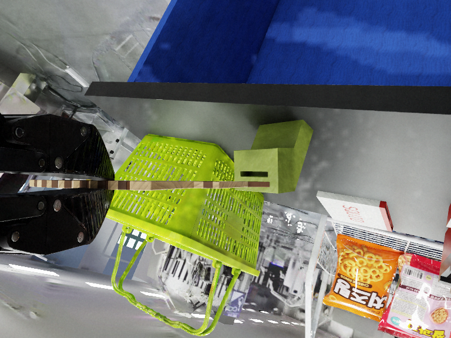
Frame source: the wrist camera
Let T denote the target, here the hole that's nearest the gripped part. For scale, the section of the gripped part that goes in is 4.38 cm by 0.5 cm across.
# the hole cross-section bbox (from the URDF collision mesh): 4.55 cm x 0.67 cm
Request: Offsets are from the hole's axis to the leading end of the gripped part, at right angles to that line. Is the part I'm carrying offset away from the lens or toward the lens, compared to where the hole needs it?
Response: It's offset away from the lens.
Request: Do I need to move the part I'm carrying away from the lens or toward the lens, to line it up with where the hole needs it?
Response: I need to move it toward the lens.
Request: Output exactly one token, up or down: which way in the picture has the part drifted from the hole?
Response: down
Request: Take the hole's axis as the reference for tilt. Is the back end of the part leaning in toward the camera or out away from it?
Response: toward
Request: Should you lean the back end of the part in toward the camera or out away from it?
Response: away
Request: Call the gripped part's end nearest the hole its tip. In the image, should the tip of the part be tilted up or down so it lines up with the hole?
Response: up
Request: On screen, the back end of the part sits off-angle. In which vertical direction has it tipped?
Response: Up
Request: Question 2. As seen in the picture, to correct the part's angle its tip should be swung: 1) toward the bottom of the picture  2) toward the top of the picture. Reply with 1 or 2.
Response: 2
